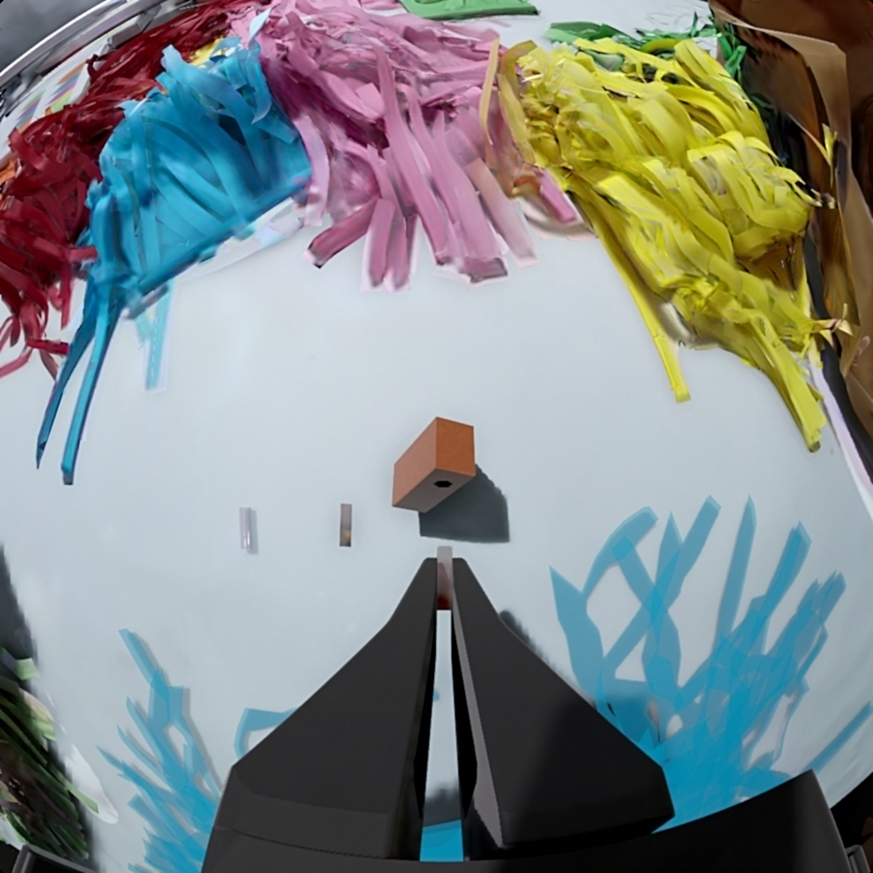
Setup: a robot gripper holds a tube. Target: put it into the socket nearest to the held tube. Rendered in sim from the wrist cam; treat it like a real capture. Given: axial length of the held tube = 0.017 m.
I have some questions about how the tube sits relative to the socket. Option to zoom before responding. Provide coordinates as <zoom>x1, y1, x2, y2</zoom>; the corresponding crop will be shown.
<zoom>310, 400, 550, 640</zoom>
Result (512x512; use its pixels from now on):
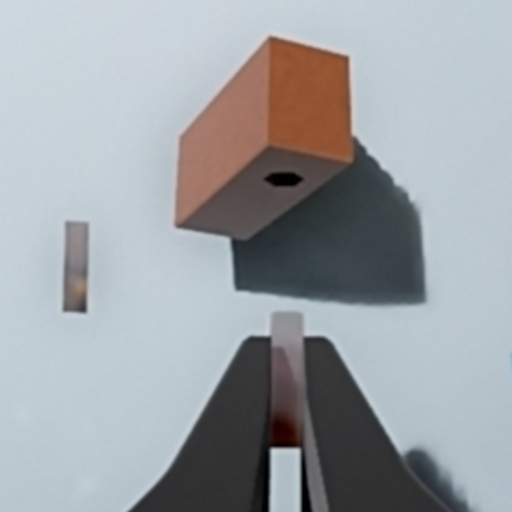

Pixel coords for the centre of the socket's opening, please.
[283, 179]

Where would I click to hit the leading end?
[286, 313]

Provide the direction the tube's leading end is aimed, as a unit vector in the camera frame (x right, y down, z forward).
[0.01, -0.92, 0.40]

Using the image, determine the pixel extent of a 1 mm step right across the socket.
7.5

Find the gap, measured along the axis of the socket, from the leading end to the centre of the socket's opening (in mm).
19 mm

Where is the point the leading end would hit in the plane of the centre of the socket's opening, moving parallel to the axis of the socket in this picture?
[287, 172]

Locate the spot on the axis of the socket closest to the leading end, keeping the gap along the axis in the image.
[282, 318]

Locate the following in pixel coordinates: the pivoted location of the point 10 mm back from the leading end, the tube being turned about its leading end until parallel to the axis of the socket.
[286, 392]

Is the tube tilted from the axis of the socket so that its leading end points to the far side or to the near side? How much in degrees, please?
Near side, 6°

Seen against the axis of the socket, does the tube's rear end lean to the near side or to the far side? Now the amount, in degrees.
Far side, 6°

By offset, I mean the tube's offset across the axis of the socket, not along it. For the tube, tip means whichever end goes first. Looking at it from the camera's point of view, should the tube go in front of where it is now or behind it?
behind
